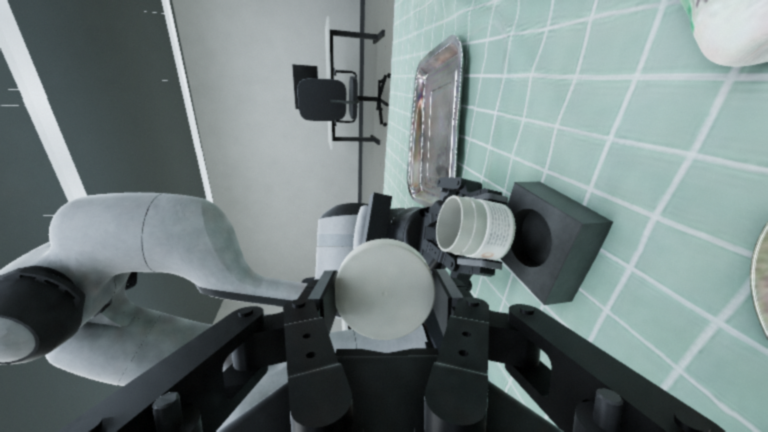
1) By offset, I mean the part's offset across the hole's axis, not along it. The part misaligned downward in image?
No
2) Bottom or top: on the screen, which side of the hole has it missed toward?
top
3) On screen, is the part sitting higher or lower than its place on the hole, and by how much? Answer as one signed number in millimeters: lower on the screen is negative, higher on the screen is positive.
+6.2 mm
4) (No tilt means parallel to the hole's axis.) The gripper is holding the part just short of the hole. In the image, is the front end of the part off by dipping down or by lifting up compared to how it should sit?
down
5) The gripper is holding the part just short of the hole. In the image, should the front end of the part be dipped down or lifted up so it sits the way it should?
up
